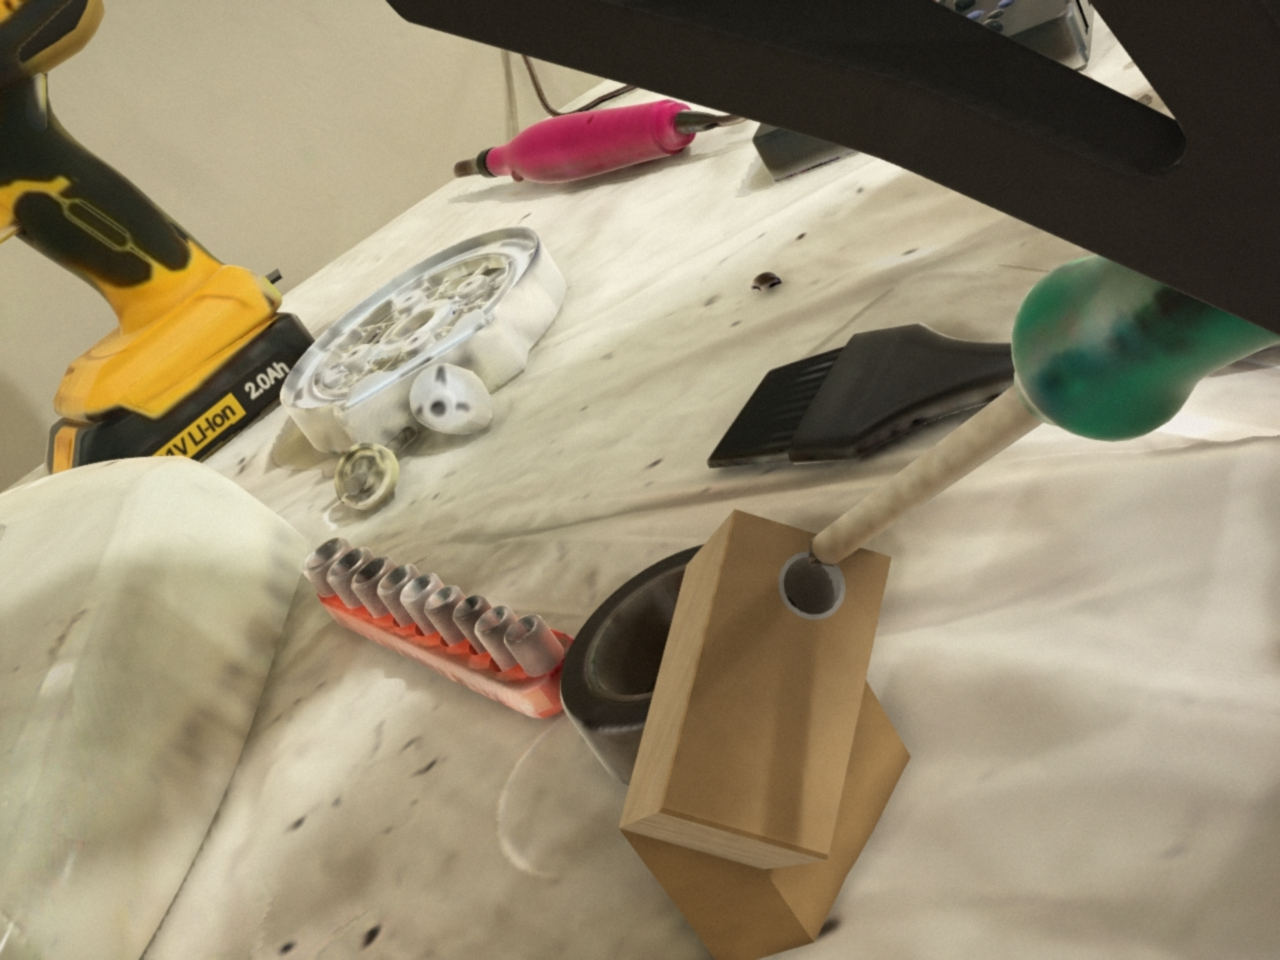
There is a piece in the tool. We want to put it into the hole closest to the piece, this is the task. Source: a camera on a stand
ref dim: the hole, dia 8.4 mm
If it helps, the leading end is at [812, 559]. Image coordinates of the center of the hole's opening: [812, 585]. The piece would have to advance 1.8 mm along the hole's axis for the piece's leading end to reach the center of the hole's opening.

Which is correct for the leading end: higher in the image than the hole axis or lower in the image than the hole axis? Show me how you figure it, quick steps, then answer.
Leading end at [812, 559], hole at [812, 585]
Gap along the axis ≈ 1.8 mm
Pushed straight in, it lands at [809, 562]
Its miss has a component of 23.0 px toward the top of the picture
Scale that way ≈ 6.84 px/mm
Offset = 23.0 / 6.84 = 3.4 mm
=> higher

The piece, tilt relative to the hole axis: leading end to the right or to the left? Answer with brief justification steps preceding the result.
Leading end at [812, 559]
50 mm back along its center line: [959, 455]
If it were straight, that would be at [938, 453]
The difference has a component of 21.2 px to the right
At about 8.67 px/mm, that's 21.2 / 8.67 = 2.4 mm
Its rear end leans asin(2.4 / 50) = 3° that way, so its leading end points to the left
=> left

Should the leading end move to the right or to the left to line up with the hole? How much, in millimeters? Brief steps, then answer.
Leading end at [812, 559], hole at [812, 585]
Gap along the axis ≈ 1.8 mm
Pushed straight in, it lands at [809, 562]
Its miss has a component of 2.4 px to the left
Scale that way ≈ 6.78 px/mm
Offset = 2.4 / 6.78 = 0.4 mm
=> 0.4 mm right
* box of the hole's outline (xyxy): [783, 556, 840, 614]
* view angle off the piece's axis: 23°
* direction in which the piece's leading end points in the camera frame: [-0.21, 0.28, 0.94]
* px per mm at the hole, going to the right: 6.8
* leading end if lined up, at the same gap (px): [815, 582]
